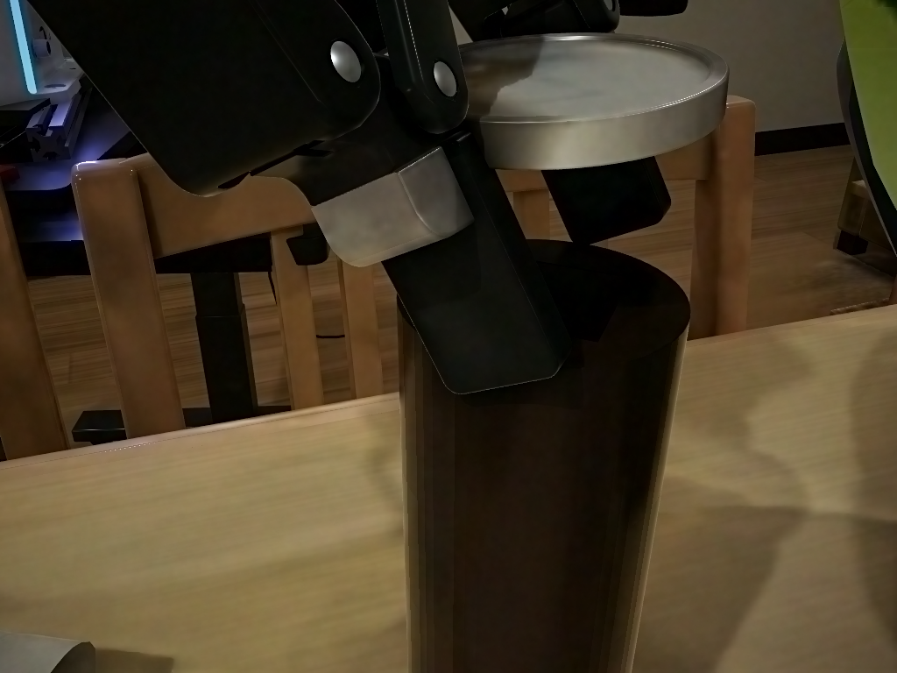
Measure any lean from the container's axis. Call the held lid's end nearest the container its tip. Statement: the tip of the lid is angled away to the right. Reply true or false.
true
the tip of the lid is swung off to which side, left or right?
right
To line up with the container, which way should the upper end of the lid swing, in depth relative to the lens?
Away from the lens
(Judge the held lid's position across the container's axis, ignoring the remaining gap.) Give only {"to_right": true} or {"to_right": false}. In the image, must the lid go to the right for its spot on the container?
{"to_right": true}
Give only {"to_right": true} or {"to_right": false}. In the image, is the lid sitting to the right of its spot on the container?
{"to_right": false}
